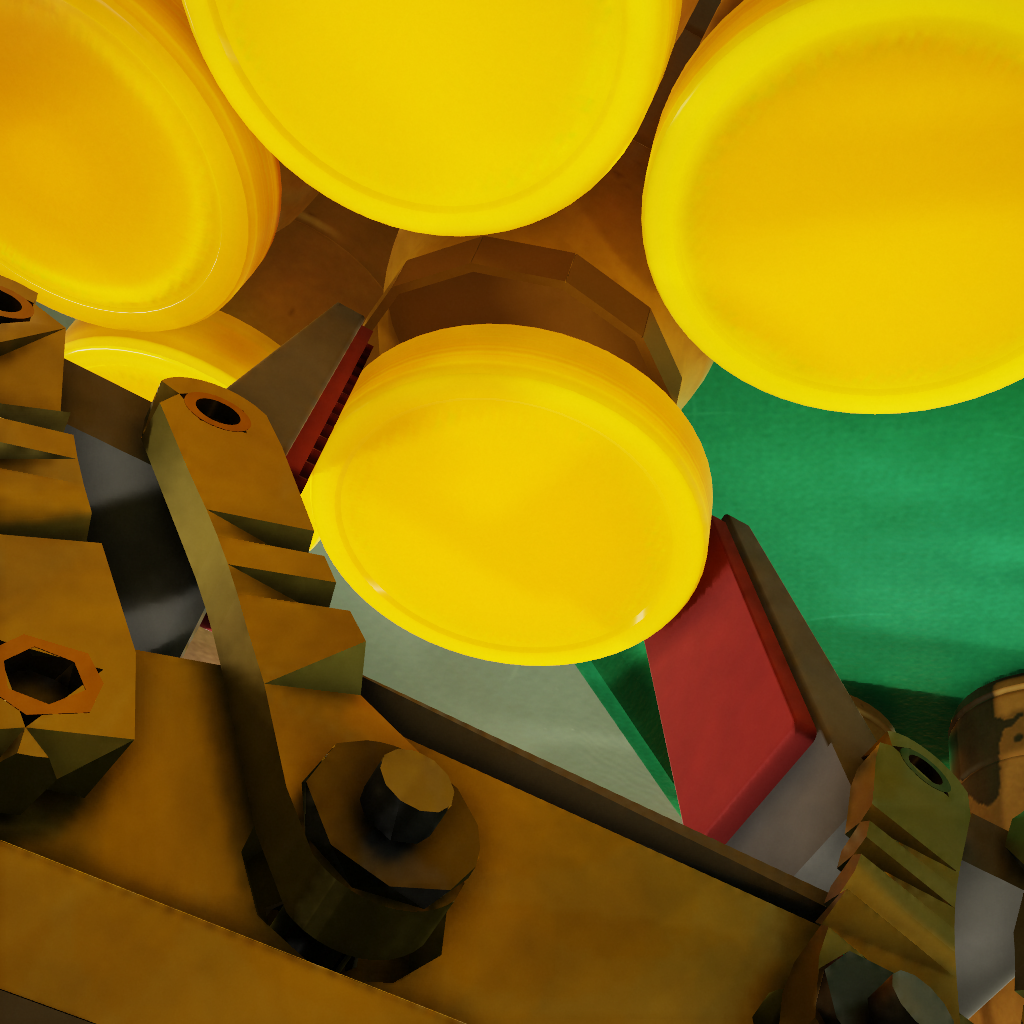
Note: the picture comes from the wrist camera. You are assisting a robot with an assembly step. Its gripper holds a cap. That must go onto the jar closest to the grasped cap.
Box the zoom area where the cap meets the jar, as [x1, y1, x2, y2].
[170, 150, 740, 720]
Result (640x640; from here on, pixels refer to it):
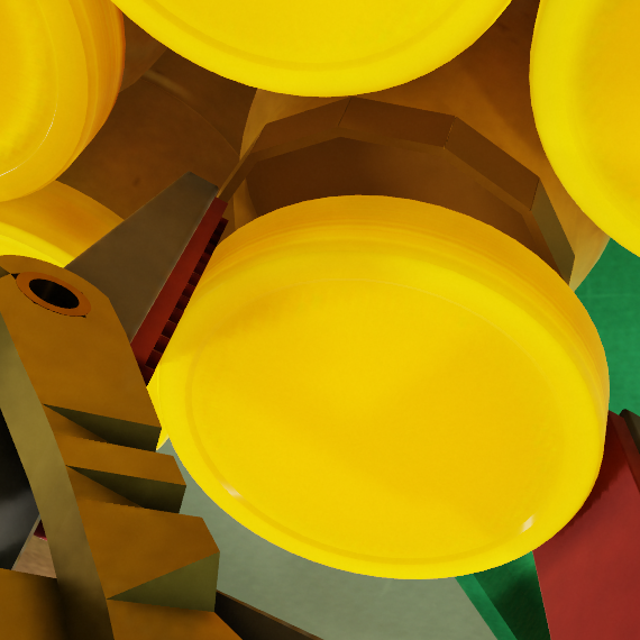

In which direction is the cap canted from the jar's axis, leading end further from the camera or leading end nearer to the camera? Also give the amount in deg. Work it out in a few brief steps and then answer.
Leading end at (387, 384)
10 mm back along its center line: (373, 435)
If it were straight, that would be at (367, 439)
The difference has a component of 5.7 px nearer to the camera
At about 4.79 px/mm, that's 5.7 / 4.79 = 1.2 mm
Its tail end leans asin(1.2 / 10) = 7° that way, so its leading end points further from the camera
Answer: Further, 7 degrees

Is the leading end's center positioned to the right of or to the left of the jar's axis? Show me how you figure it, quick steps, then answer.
Leading end at (387, 384), jar at (380, 288)
Gap along the axis ≈ 14.0 mm
Pushed straight on, it lands at (411, 314)
Its miss has a component of 38.6 px to the right
Scale that way ≈ 7.05 px/mm
Offset = 38.6 / 7.05 = 5.5 mm
Answer: Right

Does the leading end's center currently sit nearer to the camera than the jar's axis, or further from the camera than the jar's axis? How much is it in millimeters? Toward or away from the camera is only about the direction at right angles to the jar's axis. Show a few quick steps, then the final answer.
Leading end at (387, 384), jar at (380, 288)
Gap along the axis ≈ 14.0 mm
Pushed straight on, it lands at (411, 314)
Its miss has a component of 14.2 px further from the camera
Scale that way ≈ 5.01 px/mm
Offset = 14.2 / 5.01 = 2.8 mm
Answer: Further, 2.8 mm

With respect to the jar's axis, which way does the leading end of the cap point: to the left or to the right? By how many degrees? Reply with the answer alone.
Left, 3 degrees

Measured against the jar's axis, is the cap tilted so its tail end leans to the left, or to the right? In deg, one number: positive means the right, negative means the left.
3
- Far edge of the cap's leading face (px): (336, 517)
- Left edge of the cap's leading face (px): (177, 315)
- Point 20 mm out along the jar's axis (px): (341, 389)
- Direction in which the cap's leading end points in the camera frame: [0.17, -0.67, 0.73]
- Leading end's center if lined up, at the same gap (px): (353, 357)
